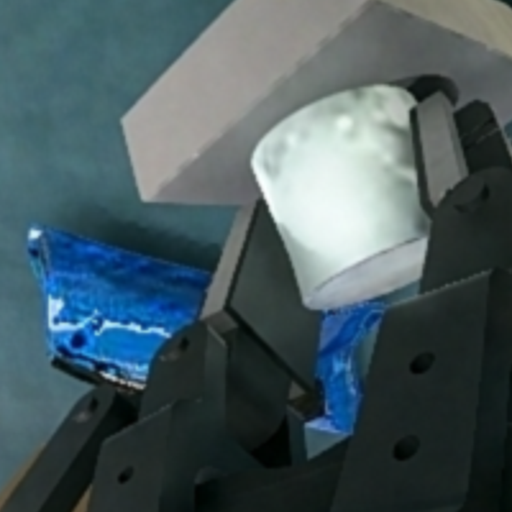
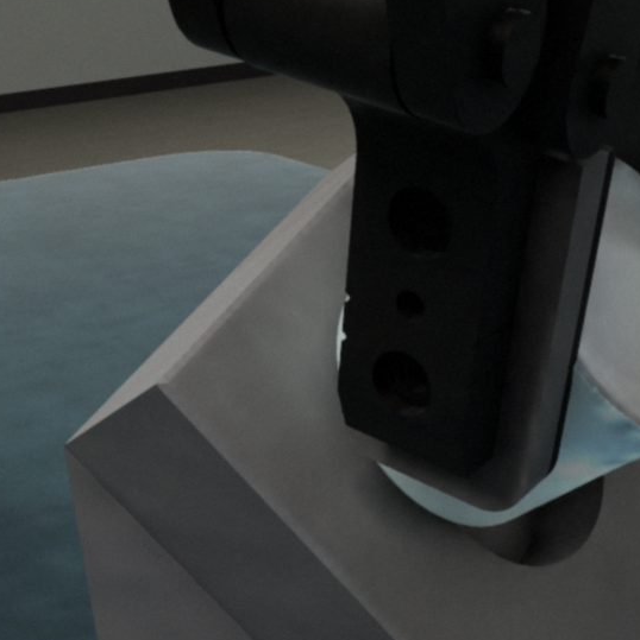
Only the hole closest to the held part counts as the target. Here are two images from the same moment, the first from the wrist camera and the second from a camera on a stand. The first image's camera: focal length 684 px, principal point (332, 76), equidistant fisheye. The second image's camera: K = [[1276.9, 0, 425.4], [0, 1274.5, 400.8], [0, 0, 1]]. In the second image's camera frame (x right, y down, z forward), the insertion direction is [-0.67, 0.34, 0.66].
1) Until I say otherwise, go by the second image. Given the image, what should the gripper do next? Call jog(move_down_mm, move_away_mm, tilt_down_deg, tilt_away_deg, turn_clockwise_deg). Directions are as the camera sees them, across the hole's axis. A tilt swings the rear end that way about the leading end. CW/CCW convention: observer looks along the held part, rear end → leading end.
jog(7.3, 8.0, 1, -1, 0)
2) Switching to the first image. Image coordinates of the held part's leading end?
(334, 135)
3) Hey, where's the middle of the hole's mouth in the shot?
(380, 126)
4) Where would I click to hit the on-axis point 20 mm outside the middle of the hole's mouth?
(419, 212)
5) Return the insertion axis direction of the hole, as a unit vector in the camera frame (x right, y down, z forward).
[-0.35, -0.81, 0.47]
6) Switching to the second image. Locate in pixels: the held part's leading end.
(446, 390)
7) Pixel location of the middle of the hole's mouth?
(508, 426)
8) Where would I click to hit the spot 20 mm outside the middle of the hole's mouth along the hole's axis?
(631, 369)
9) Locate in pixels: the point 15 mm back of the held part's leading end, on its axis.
(536, 342)
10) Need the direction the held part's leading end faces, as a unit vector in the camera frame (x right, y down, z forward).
[-0.67, 0.36, 0.66]
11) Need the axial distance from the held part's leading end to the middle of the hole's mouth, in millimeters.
0.3 mm
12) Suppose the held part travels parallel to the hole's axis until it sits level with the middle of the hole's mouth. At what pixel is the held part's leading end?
(445, 391)
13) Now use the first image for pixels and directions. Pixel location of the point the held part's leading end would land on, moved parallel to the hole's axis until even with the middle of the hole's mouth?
(334, 134)
